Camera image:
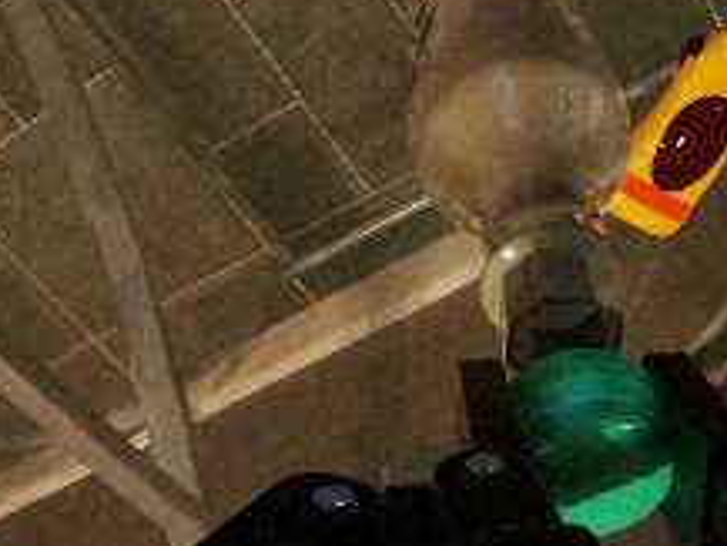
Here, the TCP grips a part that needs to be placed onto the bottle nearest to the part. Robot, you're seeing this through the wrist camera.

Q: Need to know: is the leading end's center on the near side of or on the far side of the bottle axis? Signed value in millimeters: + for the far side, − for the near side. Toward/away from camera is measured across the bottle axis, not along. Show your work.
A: Leading end at [576, 408], bottle at [564, 343]
Gap along the axis ≈ 12.2 mm
Pushed straight on, it lands at [566, 357]
Its miss has a component of 14.0 px to the far side
Scale that way ≈ 4.45 px/mm
Offset = 14.0 / 4.45 = 3.1 mm
Answer: 3.1

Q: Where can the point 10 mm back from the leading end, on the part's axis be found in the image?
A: [586, 453]

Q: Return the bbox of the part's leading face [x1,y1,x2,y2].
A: [495, 345, 656, 464]

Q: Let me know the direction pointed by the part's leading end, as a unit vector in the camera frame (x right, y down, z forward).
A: [0.01, -0.59, 0.81]

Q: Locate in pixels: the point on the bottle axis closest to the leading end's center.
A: [574, 394]

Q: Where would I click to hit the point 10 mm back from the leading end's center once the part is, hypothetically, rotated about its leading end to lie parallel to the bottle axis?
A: [584, 454]

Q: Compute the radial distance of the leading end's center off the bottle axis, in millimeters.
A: 3.1
